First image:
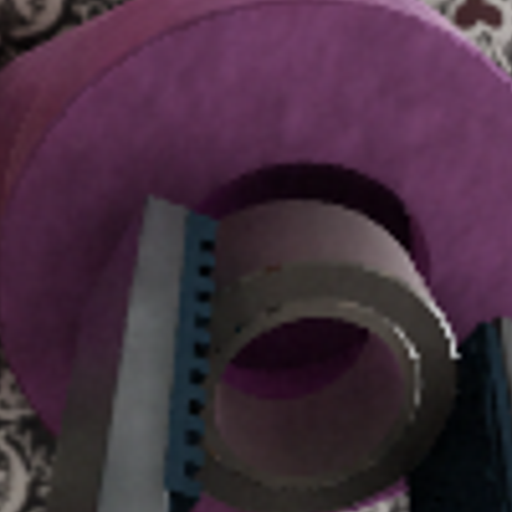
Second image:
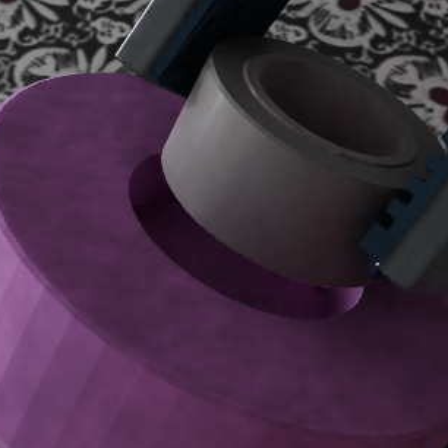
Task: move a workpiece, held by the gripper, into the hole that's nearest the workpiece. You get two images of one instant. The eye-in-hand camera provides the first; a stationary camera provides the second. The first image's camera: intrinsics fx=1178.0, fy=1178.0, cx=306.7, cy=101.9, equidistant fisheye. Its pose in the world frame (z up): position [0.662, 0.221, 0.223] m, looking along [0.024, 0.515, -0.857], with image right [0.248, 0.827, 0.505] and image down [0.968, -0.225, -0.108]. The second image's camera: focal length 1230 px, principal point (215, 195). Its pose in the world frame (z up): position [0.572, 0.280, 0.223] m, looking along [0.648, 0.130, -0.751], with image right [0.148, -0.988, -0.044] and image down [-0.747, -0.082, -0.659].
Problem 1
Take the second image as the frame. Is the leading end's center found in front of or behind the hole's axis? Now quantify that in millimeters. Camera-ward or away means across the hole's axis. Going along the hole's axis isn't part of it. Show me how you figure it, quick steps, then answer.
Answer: The second image: leading end at (277, 204), hole at (248, 229)
The first image: leading end at (286, 327), hole at (296, 292)
Let g be the gap along the axis, d the offset away from the second image's camera, and s the offset to the right in the second image
s ≈ 2.0 mm
In the second image it looks 5.5 mm out along the axis: 0.87 g + 0.49 d = 5.5
In the first image it looks 4.2 mm out along the axis: 0.49 g + 0.81 d - 0.32 s = 4.2
Solving: g = 4.5 mm, d = 3.3 mm
Final answer: 3.3 mm behind
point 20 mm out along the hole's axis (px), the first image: (322, 363)
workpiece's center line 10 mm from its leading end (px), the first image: (298, 364)
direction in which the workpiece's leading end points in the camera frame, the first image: [-0.18, -0.32, 0.93]
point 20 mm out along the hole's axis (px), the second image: (306, 126)
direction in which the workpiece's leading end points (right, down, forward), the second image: [-0.41, 0.78, 0.47]
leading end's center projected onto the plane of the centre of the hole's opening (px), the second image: (264, 226)
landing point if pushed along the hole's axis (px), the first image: (281, 311)
